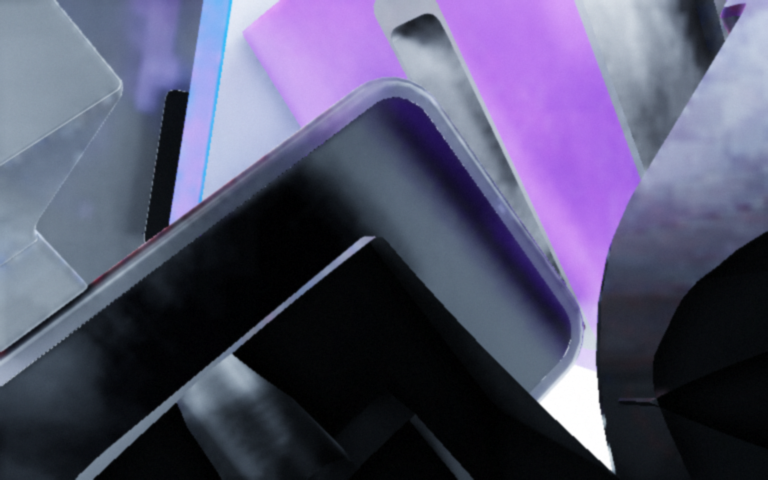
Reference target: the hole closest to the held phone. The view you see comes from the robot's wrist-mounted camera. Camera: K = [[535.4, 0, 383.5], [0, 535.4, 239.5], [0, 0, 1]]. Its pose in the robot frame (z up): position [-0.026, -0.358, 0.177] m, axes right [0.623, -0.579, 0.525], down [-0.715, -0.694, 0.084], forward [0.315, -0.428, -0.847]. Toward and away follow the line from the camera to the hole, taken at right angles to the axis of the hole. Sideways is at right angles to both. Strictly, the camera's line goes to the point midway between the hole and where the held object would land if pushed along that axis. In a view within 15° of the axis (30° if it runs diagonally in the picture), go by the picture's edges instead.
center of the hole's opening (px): (495, 193)
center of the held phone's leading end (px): (500, 204)
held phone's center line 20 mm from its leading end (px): (438, 259)
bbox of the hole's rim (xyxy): [387, 8, 589, 333]
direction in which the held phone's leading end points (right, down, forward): [0.74, -0.62, 0.26]
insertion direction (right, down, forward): [0.70, -0.61, 0.37]
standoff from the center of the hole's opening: 0.0017 m
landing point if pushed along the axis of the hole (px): (504, 200)
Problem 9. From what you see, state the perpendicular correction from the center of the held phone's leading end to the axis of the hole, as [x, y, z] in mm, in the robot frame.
[0.3, 2.1, -1.9]
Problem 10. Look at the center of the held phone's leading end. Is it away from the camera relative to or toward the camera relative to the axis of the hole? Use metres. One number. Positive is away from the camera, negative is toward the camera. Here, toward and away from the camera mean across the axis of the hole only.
-0.0006
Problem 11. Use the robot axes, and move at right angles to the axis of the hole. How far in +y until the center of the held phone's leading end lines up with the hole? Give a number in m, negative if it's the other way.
0.0021
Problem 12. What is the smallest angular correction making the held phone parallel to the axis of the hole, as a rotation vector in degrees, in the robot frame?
[1, 6, -2]
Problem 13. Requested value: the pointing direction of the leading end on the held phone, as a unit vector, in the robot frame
[0.99, -0.11, 0.11]
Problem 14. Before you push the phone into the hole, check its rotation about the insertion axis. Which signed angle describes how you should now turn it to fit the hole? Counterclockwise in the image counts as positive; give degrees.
-12.3°
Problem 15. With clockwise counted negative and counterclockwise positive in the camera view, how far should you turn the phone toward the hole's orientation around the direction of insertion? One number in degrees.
-12.3°
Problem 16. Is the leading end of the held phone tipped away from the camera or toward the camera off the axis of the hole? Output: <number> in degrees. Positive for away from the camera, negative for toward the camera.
-6.6
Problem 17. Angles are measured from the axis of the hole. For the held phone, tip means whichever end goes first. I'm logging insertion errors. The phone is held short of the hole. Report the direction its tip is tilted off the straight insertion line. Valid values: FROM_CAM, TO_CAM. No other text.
TO_CAM
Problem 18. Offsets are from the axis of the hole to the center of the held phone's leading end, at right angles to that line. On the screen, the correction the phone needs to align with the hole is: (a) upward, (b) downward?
(a) upward
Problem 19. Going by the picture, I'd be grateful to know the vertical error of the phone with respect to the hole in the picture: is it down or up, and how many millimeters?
Down, 2.8 mm
